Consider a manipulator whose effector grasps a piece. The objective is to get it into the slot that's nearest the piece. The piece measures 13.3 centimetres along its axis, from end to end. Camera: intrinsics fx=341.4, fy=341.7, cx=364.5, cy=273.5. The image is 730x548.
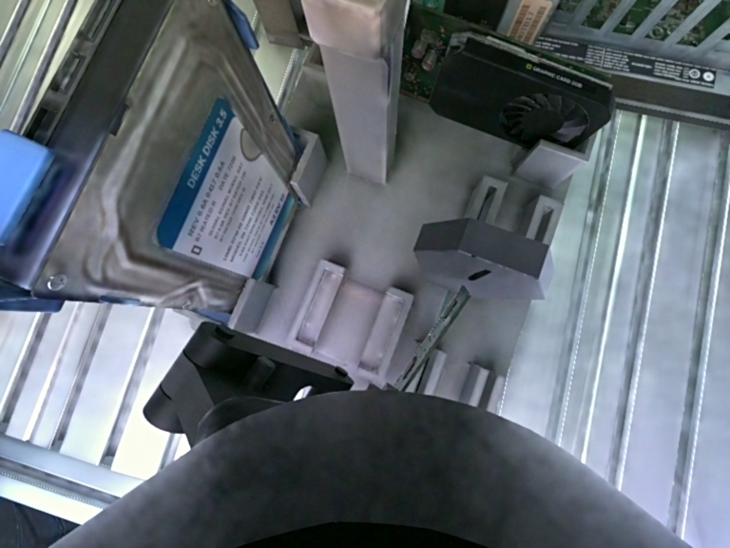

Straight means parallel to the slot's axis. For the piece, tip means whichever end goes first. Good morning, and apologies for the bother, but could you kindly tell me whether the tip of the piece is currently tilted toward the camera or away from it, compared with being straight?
Toward
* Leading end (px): (466, 289)
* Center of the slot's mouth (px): (477, 275)
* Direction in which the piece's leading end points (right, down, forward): [0.52, -0.84, -0.19]
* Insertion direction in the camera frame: [0.36, -0.92, 0.12]
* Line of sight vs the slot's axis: 77 deg
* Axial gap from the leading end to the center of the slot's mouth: 8.0 mm
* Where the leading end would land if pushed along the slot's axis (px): (472, 273)
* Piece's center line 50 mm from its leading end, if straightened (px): (429, 393)
